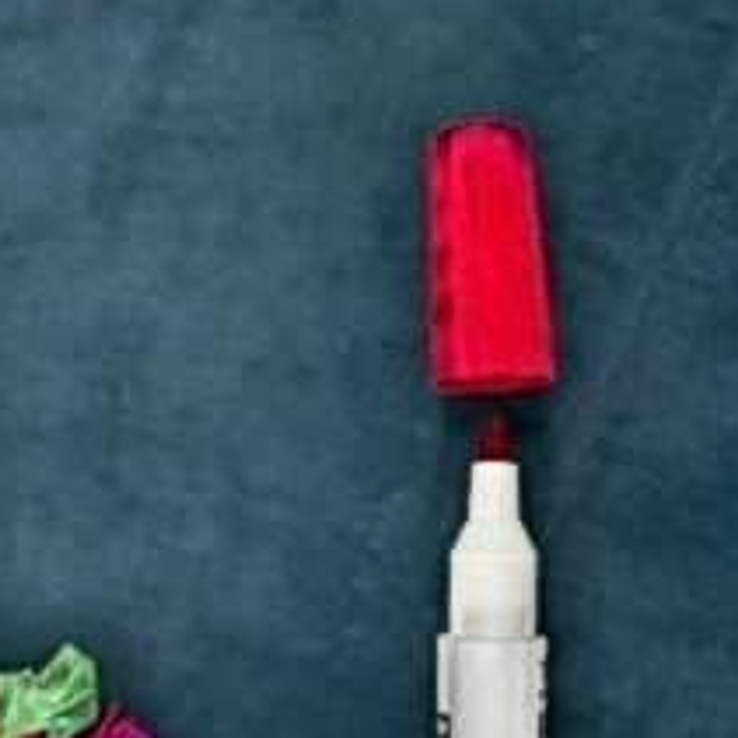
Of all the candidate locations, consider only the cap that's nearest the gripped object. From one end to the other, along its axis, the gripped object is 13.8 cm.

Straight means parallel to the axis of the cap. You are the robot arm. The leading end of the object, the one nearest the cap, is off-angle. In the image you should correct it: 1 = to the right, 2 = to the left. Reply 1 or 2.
2
